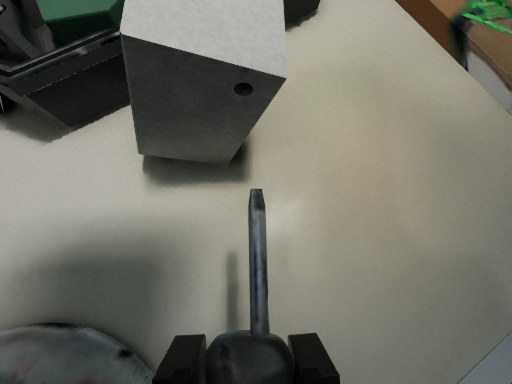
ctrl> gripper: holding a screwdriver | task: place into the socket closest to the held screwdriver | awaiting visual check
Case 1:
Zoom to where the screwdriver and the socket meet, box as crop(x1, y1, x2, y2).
crop(130, 0, 430, 300)
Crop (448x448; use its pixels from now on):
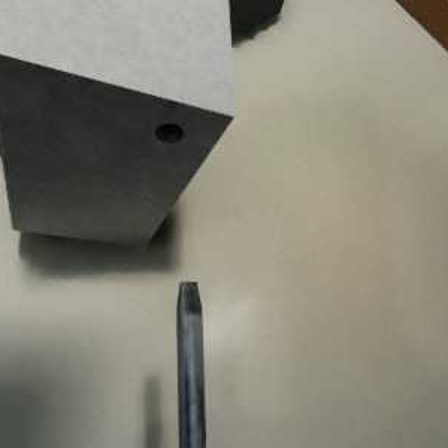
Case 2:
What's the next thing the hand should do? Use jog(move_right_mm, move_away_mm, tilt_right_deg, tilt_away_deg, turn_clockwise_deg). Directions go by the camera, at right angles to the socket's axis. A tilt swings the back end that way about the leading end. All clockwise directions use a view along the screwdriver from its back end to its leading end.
jog(-3.7, -3.0, 0, -3, 0)
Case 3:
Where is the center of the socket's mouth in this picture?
[169, 133]
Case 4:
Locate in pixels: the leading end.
[188, 282]
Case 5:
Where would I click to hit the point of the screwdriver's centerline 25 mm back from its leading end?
[190, 413]
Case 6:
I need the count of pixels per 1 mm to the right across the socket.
4.6
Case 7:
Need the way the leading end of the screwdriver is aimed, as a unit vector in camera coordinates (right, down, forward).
[-0.01, -0.97, 0.23]
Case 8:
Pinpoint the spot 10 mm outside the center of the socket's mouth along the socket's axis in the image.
[169, 173]
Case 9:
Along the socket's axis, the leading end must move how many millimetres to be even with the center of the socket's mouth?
33.0 mm
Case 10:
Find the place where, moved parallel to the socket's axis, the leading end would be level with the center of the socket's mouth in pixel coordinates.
[186, 142]
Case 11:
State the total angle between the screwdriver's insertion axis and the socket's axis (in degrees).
3.1°
